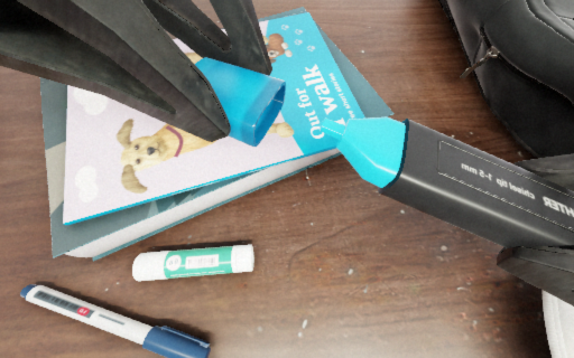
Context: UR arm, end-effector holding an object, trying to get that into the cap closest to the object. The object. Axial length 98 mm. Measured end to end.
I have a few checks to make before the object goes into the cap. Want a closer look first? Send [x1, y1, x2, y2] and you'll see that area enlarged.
[220, 0, 440, 220]
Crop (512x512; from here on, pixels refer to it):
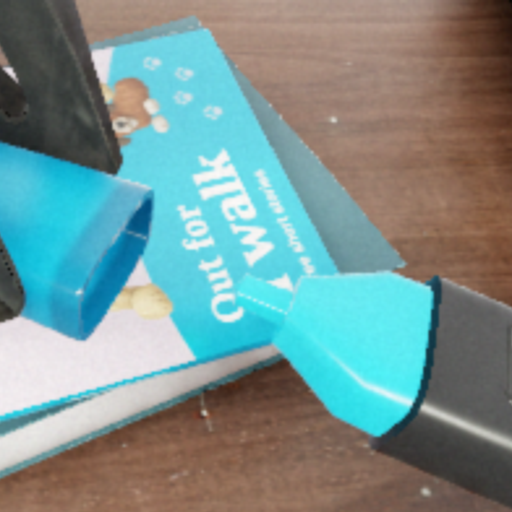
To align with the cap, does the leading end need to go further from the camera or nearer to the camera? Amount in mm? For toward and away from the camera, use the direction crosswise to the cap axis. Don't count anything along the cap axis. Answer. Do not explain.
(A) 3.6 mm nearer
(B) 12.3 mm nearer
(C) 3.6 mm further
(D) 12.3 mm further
C
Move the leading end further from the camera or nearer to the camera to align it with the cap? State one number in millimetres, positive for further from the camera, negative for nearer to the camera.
3.6
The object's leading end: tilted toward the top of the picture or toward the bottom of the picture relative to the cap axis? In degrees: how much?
Up, 3 degrees
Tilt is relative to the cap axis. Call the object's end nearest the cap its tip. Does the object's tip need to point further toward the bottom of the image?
Yes
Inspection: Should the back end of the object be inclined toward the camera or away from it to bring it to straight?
The back end should be inclined 5° toward the camera.
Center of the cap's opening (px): (119,264)
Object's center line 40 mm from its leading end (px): (503,402)
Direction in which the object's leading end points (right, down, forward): [-0.91, -0.41, 0.03]
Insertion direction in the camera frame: [-0.92, -0.38, 0.13]
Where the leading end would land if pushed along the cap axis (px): (117,243)
